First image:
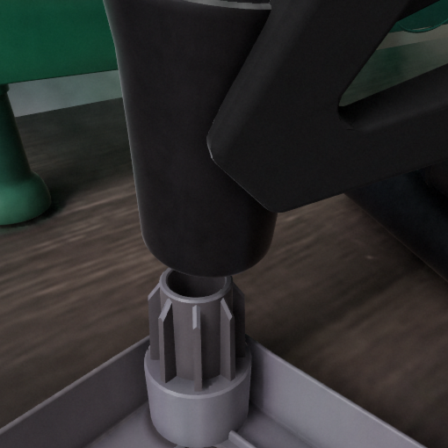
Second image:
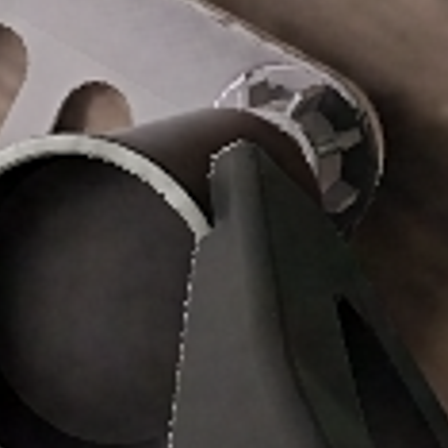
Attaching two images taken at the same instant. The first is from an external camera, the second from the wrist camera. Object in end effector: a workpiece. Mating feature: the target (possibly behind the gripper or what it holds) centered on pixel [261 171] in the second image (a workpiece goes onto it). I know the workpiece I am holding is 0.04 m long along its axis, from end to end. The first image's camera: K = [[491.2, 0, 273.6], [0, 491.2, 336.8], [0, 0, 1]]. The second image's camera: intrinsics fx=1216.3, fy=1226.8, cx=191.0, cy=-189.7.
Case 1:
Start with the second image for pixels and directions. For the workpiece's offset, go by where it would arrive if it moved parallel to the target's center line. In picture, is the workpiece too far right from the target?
No
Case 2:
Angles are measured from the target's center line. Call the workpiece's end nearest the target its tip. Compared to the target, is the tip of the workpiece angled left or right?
Right.
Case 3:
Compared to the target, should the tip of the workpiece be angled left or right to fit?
Left.
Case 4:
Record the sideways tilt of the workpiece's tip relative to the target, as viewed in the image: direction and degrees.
Right, 6.1°
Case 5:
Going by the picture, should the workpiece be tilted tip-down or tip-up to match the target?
tip-down
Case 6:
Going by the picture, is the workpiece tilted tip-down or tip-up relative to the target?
tip-up
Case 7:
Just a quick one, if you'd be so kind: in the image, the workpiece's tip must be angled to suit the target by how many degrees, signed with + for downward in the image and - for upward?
+4.9°
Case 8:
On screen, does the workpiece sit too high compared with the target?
No
